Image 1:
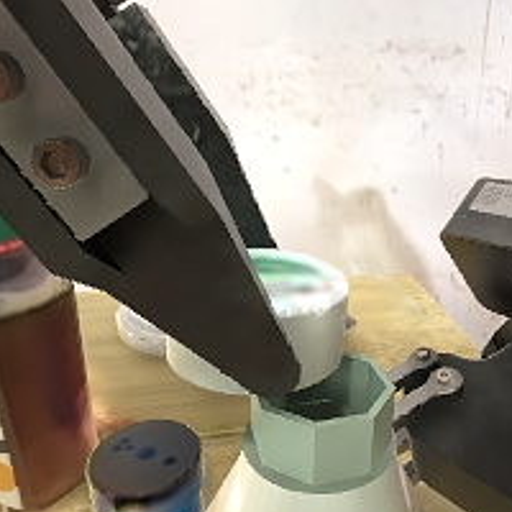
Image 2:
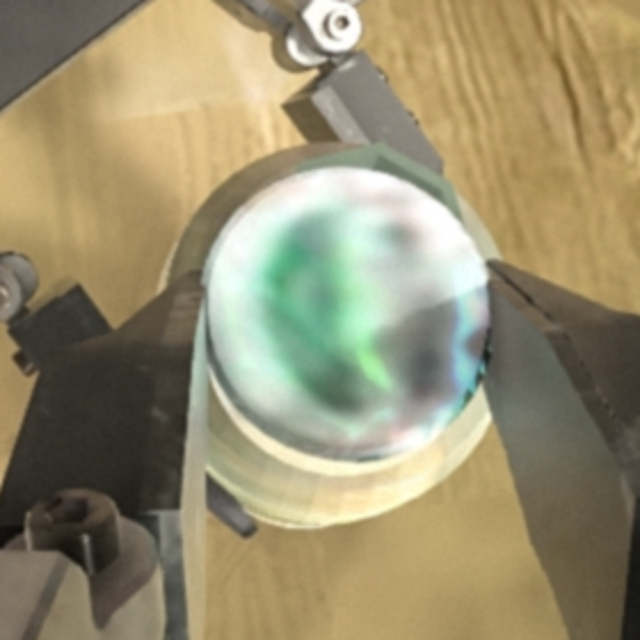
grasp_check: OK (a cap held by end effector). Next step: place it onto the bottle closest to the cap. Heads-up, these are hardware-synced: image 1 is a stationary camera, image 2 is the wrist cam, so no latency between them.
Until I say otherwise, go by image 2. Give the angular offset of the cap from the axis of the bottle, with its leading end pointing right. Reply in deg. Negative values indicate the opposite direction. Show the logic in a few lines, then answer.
Leading end at (339, 339)
10 mm back along its center line: (345, 319)
If it were straight, that would be at (347, 324)
The difference has a component of 2.2 px left
At about 9.63 px/mm, that's 2.2 / 9.63 = 0.2 mm
Its upper end leans asin(0.2 / 10) = 1° that way, so its leading end points right
So: 1
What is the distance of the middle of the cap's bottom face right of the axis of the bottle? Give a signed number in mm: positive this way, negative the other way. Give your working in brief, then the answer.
Leading end at (339, 339), bottle at (367, 245)
Gap along the axis ≈ 4.0 mm
Pushed straight on, it lands at (336, 344)
Its miss has a component of 32.5 px left
Scale that way ≈ 8.63 px/mm
Offset = 32.5 / 8.63 = 3.8 mm
So: -3.8
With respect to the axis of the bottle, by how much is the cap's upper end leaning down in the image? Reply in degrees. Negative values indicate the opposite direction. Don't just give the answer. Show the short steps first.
Leading end at (339, 339)
10 mm back along its center line: (345, 319)
If it were straight, that would be at (347, 324)
The difference has a component of 5.1 px up in the image
At about 9.52 px/mm, that's 5.1 / 9.52 = 0.5 mm
Its upper end leans asin(0.5 / 10) = 3° that way, so its leading end points down in the image
So: -3
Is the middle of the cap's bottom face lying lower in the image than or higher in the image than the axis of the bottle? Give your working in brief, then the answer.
Leading end at (339, 339), bottle at (367, 245)
Gap along the axis ≈ 4.0 mm
Pushed straight on, it lands at (336, 344)
Its miss has a component of 99.1 px down in the image
Scale that way ≈ 8.5 px/mm
Offset = 99.1 / 8.5 = 11.7 mm
So: Lower
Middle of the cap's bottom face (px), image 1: (256, 350)
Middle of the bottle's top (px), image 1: (322, 381)
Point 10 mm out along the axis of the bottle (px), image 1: (323, 330)
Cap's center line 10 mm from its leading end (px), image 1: (258, 298)
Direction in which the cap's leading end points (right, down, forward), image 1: [-0.07, 0.94, 0.33]
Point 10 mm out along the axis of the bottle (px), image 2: (377, 224)
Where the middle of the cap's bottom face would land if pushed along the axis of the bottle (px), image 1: (256, 370)
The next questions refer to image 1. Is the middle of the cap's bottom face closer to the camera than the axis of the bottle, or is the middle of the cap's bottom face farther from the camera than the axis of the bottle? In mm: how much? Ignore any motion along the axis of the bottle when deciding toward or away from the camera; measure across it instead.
3.9 mm farther
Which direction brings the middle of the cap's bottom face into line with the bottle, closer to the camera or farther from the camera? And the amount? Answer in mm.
3.9 mm closer
